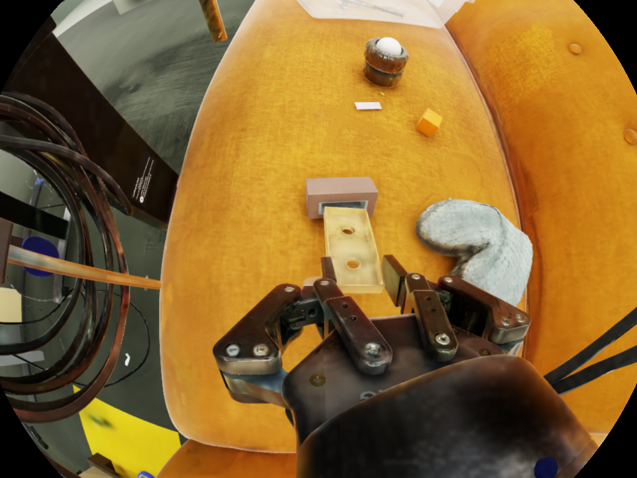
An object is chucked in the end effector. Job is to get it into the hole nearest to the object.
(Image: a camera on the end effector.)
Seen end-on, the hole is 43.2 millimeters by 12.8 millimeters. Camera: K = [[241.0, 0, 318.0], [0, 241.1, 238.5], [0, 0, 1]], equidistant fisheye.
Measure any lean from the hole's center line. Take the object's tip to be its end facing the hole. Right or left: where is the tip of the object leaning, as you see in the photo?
right
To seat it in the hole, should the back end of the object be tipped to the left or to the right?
right
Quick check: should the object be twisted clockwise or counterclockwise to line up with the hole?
counterclockwise
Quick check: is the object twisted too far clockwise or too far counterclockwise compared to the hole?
clockwise
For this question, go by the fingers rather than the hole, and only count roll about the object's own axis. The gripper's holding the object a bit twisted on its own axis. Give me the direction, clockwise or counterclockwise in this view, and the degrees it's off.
Clockwise, 4°
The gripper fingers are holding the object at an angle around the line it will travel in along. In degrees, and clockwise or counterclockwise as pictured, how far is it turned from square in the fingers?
4 degrees, clockwise
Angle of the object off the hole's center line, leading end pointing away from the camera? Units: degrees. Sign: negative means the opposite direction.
3
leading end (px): [345, 211]
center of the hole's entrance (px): [343, 207]
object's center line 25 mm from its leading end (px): [347, 229]
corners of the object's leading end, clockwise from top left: [324, 206], [366, 208], [364, 216], [323, 214]
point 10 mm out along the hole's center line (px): [345, 213]
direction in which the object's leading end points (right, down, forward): [-0.02, -0.70, 0.71]
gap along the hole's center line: 8 mm
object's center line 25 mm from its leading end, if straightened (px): [350, 229]
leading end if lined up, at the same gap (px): [345, 212]
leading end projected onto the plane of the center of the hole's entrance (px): [343, 206]
